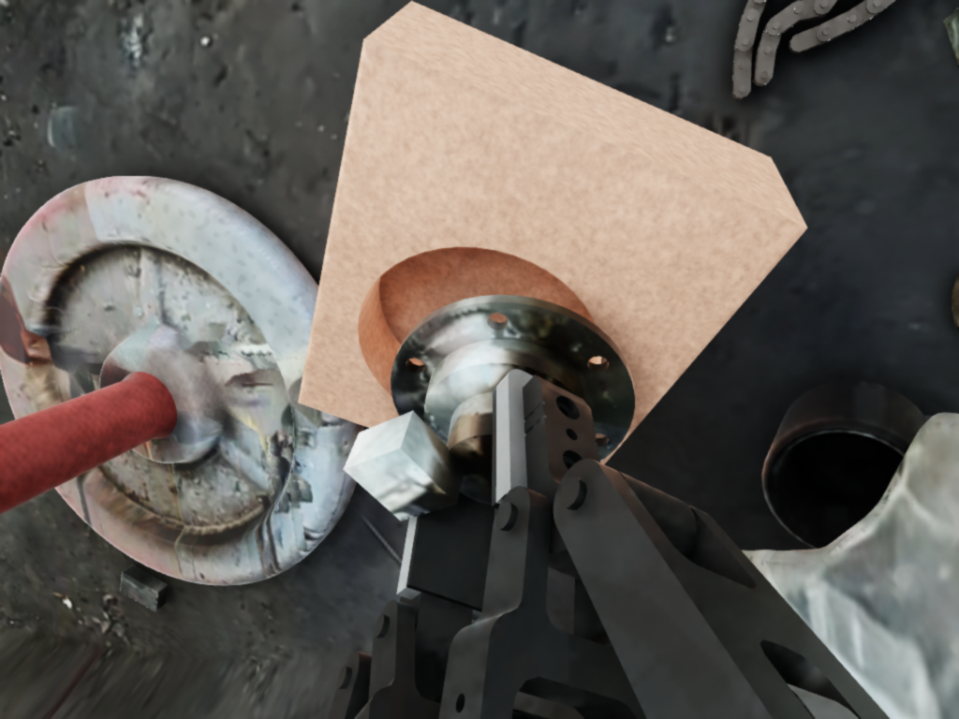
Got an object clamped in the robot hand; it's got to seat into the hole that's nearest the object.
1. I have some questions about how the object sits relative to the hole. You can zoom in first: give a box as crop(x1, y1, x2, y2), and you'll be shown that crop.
crop(310, 130, 860, 680)
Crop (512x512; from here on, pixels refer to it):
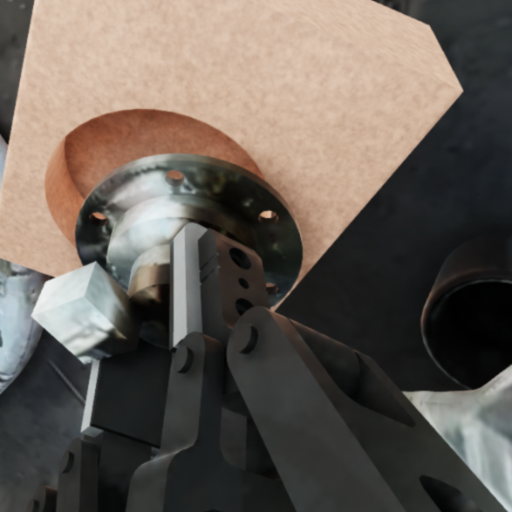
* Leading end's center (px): [187, 245]
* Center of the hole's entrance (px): [155, 208]
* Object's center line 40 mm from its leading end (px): [169, 351]
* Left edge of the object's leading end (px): [78, 222]
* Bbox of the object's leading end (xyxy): [78, 151, 302, 318]
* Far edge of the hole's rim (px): [141, 281]
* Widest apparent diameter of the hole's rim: 230 px
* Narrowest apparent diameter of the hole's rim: 171 px
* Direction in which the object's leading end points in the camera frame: [0.15, -0.63, 0.76]
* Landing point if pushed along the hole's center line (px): [190, 223]
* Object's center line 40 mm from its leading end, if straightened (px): [167, 354]

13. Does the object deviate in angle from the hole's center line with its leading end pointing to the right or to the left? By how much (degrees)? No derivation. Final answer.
Left, 0.4 degrees

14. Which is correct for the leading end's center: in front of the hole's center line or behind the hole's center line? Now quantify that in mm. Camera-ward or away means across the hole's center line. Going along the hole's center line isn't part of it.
Behind, 3.1 mm

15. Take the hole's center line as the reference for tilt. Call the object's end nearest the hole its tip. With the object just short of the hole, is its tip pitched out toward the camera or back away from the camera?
Back away from the camera

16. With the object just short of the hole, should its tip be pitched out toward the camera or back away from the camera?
Out toward the camera
